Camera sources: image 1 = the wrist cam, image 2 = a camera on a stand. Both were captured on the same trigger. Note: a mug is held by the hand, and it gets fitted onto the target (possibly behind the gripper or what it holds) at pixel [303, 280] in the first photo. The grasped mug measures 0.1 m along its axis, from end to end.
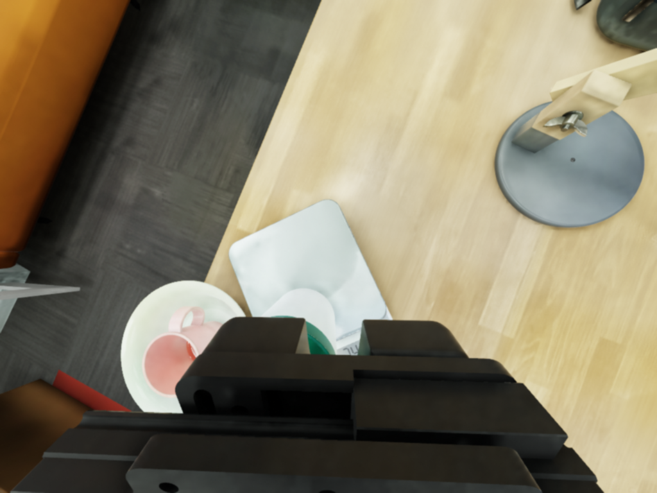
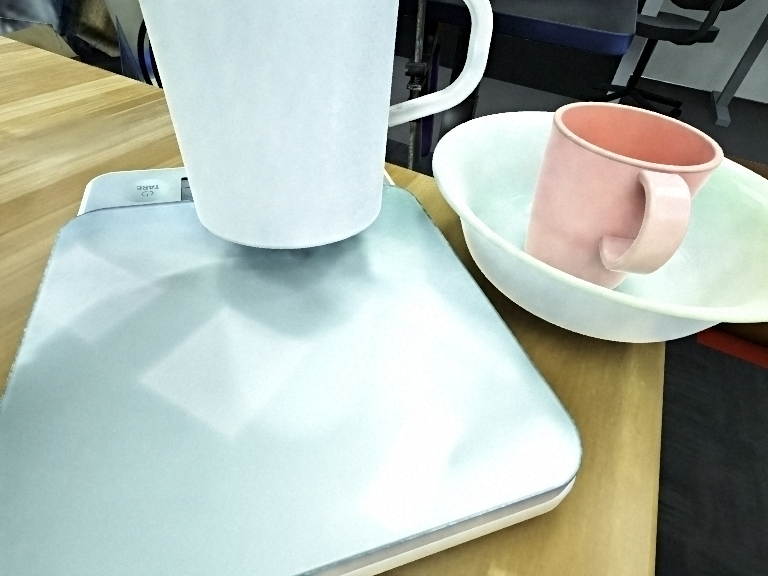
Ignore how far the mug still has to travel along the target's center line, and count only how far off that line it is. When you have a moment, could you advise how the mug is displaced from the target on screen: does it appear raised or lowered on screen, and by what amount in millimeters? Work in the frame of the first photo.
Lowered, 38.4 mm
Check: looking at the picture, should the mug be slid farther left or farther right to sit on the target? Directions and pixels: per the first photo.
Farther left
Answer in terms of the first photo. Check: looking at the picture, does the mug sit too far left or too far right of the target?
Too far right
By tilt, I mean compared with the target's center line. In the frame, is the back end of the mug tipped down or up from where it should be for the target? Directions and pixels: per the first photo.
down
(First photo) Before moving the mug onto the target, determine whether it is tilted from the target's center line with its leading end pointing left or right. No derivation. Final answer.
left
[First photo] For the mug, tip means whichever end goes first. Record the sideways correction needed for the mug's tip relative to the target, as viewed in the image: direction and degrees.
Right, 3°
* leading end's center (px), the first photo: (304,318)
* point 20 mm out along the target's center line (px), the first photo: (299,282)
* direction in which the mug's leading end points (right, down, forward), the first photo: [0.05, -0.06, 1.00]
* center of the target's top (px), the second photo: (278,311)
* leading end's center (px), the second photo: (292,207)
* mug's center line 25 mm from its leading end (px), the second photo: (286,139)
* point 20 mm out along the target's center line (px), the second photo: (273,264)
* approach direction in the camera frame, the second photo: [-0.09, 0.73, 0.67]
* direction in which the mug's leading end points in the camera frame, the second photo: [-0.04, 0.82, 0.57]
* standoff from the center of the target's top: 15.7 mm
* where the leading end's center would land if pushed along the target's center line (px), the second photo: (294,241)
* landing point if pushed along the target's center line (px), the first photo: (307,314)
